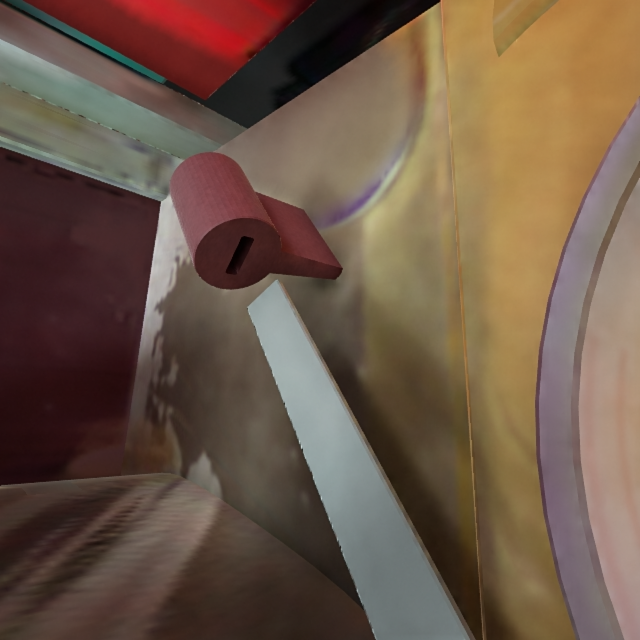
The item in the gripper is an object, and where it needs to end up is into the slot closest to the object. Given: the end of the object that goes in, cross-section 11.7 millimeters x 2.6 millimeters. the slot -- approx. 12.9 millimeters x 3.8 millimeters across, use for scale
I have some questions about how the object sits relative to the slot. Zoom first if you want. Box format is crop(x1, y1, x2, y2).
crop(130, 210, 380, 460)
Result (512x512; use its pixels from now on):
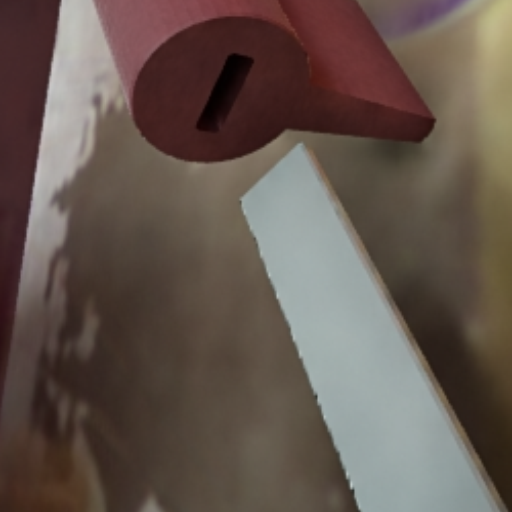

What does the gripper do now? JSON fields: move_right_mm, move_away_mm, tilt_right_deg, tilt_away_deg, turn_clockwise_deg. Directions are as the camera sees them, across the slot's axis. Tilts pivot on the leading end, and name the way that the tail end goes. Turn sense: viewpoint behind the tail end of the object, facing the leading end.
{"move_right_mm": -1.7, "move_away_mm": -6.9, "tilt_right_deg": 0, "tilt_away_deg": 11, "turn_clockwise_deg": -24}

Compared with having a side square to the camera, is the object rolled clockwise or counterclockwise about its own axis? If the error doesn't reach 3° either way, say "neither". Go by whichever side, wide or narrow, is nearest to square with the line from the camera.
counterclockwise

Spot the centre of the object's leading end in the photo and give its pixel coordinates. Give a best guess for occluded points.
(275, 174)

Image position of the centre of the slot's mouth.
(224, 94)

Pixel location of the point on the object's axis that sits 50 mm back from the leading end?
(410, 470)

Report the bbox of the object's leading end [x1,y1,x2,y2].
[237, 139, 313, 208]

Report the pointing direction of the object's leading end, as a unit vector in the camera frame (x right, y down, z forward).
[-0.34, -0.57, 0.75]

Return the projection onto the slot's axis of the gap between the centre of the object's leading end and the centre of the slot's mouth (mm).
10.6 mm

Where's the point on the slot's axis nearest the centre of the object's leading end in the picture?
(247, 146)

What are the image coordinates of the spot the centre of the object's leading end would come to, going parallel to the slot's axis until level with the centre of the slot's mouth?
(251, 124)
